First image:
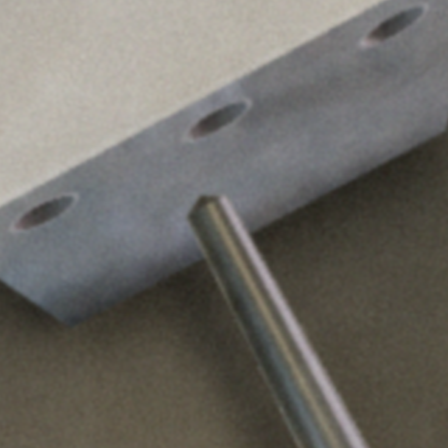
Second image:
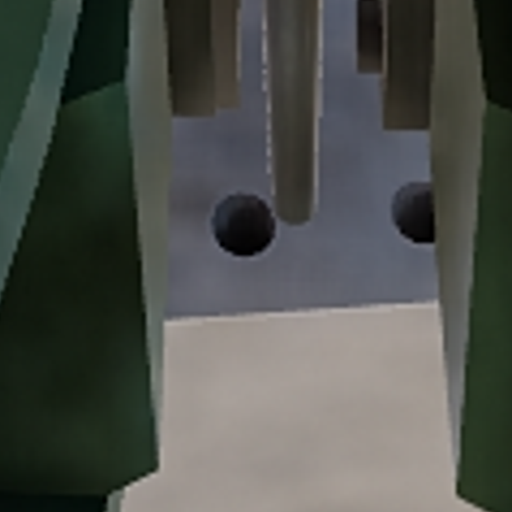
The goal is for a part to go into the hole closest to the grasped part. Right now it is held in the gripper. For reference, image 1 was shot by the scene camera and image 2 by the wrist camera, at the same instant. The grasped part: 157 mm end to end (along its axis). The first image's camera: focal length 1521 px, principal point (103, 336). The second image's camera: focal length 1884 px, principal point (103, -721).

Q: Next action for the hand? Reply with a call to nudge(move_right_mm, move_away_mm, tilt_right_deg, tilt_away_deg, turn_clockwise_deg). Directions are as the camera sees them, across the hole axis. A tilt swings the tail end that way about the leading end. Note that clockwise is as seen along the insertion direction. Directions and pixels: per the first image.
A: nudge(4.1, 2.9, 0, -11, 0)
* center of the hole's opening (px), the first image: (216, 120)
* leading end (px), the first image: (200, 195)
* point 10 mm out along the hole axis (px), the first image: (272, 224)
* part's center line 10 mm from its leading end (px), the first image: (257, 304)
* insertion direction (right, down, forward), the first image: [-0.45, -0.88, 0.17]
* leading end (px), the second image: (294, 214)
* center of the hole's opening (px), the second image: (243, 224)
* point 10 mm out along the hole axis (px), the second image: (243, 157)
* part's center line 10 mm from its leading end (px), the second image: (293, 126)
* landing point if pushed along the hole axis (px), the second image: (293, 251)
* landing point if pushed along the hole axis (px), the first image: (169, 136)
